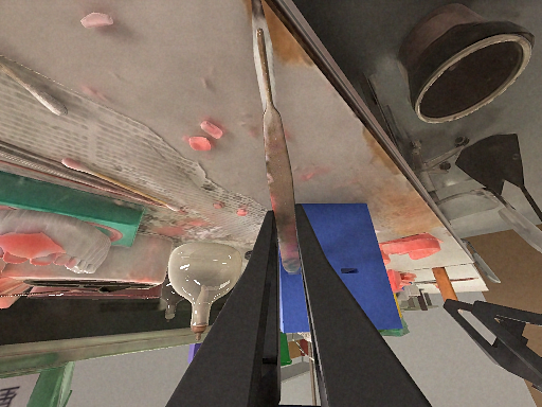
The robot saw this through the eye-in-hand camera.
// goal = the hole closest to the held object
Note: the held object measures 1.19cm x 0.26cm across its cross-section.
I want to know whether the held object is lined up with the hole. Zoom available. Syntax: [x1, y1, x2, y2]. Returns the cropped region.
[230, 210, 340, 320]
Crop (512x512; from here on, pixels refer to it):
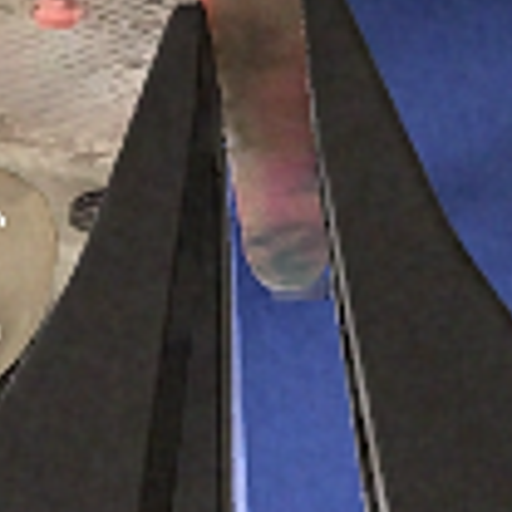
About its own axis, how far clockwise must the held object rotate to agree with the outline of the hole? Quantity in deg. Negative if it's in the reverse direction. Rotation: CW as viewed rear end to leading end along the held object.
-1
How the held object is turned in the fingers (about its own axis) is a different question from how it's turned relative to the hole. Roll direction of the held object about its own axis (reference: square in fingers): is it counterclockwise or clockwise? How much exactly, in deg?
0°
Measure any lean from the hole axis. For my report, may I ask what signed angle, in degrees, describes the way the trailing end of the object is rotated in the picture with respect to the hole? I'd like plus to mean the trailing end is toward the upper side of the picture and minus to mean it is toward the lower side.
+19°
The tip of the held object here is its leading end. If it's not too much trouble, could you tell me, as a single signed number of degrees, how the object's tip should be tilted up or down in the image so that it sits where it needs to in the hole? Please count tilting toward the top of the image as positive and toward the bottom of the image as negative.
+19°
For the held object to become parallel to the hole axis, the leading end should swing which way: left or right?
Left
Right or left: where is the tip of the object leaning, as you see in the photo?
right
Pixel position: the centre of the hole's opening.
(311, 289)
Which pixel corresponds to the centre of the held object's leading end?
(292, 285)
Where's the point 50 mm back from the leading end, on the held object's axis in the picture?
(263, 68)
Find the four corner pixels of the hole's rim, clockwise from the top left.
(269, 278), (351, 276), (353, 299), (271, 301)
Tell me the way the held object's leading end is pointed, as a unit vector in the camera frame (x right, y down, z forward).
[0.14, 0.72, 0.67]
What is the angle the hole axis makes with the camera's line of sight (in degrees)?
12°
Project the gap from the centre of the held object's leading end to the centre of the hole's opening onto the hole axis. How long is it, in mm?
Unclear from nearly end-on: probably 2 to 18 mm. A side view would settle it.
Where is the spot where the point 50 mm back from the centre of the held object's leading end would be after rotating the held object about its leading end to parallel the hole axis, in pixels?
(357, 208)
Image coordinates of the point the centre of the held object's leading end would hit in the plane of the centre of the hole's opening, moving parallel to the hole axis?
(288, 289)
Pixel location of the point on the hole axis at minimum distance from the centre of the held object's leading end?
(316, 284)
